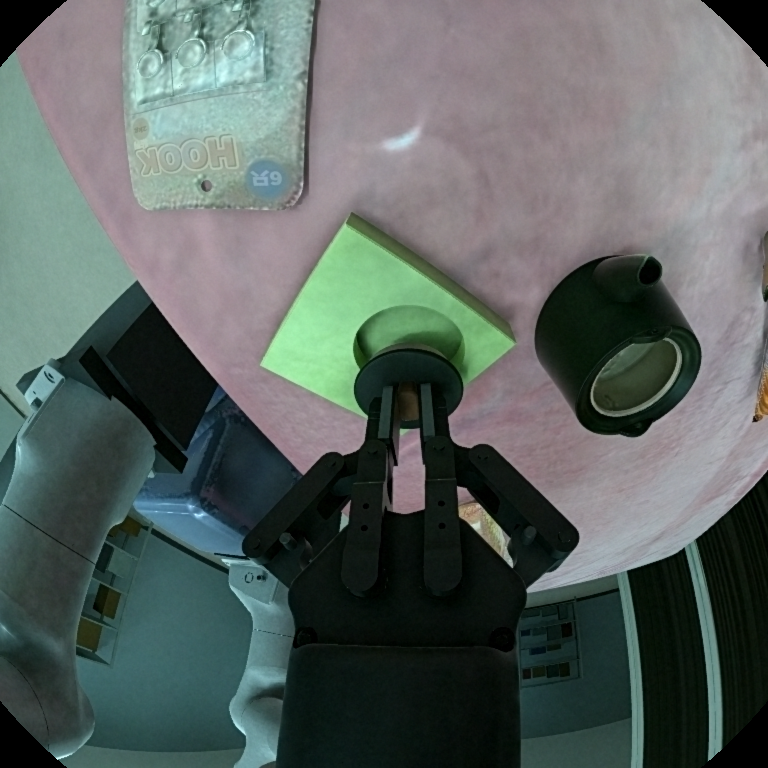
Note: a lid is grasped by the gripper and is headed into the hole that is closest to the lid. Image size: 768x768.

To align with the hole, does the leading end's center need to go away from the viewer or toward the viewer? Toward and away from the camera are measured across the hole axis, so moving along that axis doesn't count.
Toward
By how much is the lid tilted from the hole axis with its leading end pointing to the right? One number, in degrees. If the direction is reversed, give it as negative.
-1
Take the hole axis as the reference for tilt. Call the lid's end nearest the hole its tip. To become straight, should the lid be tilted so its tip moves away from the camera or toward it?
It should be tilted so its tip moves toward the camera.
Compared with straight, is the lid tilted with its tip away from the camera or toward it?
It's tilted with its tip away from the camera.
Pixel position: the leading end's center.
[408, 377]
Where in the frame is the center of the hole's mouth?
[409, 352]
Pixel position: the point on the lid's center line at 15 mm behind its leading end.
[408, 396]
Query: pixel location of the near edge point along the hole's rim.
[409, 304]
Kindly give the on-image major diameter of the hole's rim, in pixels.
112
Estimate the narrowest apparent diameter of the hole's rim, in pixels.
86
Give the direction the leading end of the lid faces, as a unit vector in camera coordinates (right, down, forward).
[0.04, -0.68, 0.73]
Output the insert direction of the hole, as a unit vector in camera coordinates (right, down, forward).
[0.06, -0.71, 0.71]
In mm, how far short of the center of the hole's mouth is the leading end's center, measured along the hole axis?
3 mm
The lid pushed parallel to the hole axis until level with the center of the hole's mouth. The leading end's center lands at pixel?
[408, 374]
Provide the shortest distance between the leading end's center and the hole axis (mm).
16
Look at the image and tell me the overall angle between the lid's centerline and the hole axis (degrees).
2
